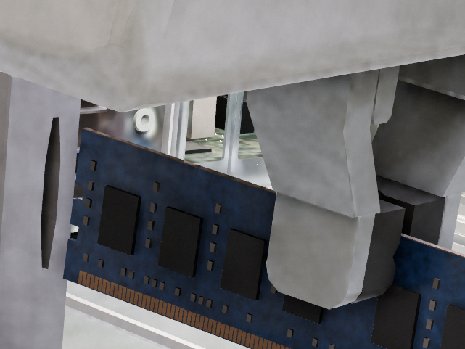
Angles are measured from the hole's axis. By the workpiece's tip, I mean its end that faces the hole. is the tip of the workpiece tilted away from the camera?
no
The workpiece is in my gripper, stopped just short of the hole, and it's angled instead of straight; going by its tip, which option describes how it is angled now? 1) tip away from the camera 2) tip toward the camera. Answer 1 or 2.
2
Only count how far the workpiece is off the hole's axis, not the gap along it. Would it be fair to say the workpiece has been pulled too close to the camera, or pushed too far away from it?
pulled
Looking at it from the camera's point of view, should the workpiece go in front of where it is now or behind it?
behind
